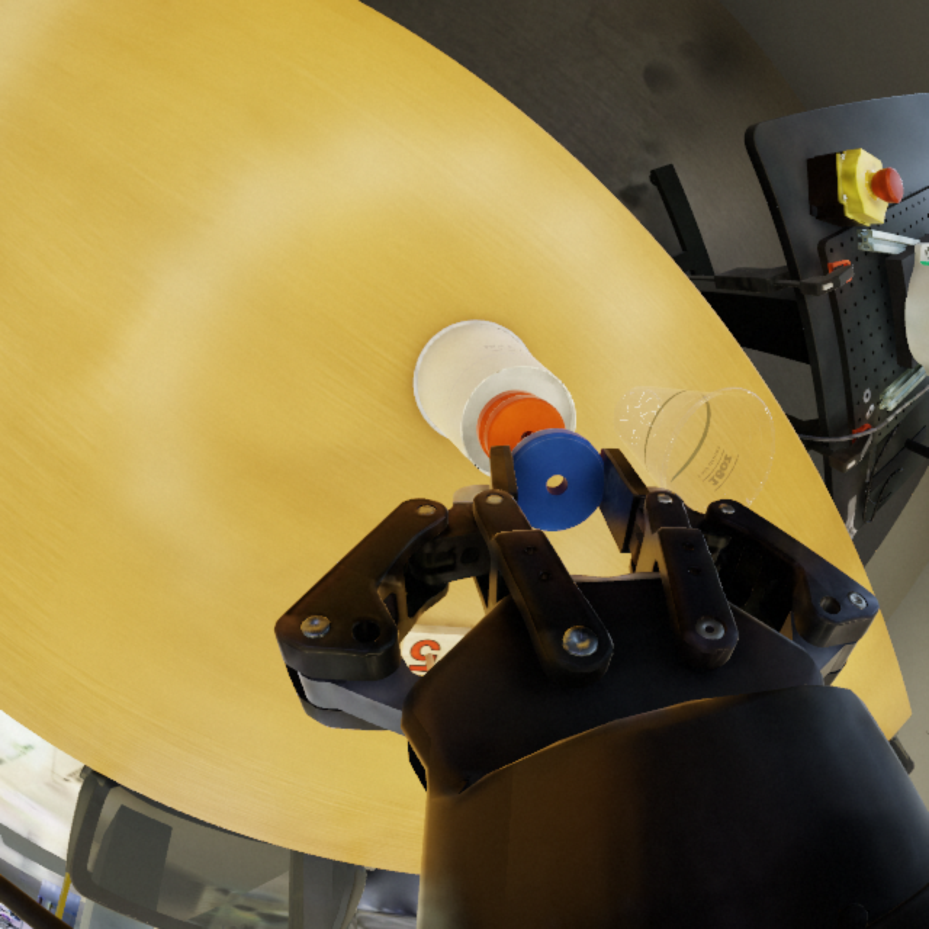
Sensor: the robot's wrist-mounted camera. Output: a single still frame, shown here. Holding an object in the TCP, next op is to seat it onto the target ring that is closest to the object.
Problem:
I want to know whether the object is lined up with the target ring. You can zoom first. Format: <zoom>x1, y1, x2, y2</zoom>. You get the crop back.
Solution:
<zoom>470, 360, 700, 590</zoom>
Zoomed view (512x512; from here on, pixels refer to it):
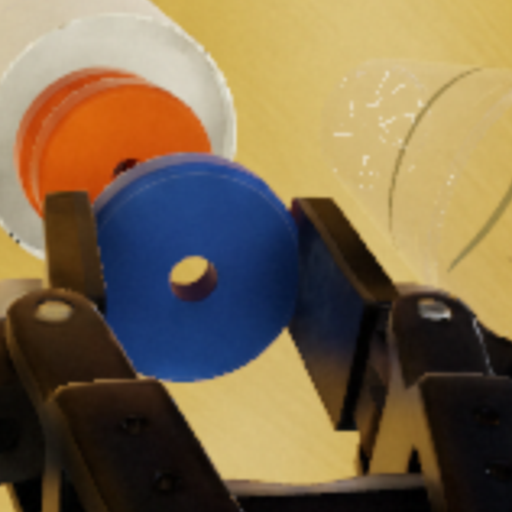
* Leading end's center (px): [183, 259]
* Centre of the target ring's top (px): [130, 177]
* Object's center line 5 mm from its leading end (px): [188, 269]
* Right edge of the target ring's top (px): [215, 172]
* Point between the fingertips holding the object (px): [184, 243]
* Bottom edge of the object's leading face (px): [176, 360]
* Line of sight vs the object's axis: 22.1°
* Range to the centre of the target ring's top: 21.1 cm
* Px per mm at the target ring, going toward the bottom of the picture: 4.7
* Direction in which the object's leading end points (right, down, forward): [0.01, -0.31, 0.95]
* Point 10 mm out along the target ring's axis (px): [145, 192]
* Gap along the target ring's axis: 40.3 mm
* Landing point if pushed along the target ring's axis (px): [114, 183]
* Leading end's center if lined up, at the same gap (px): [201, 250]
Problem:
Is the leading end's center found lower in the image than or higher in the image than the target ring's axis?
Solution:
Lower
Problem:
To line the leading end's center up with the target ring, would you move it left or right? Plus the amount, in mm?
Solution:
Right, 3.2 mm
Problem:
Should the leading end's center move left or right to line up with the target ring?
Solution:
Right
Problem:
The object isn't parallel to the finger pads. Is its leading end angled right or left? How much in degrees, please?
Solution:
Right, 0.1°
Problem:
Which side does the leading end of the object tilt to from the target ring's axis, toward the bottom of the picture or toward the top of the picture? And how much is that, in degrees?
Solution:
Down, 2.7°
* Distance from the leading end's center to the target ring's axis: 3.5 mm
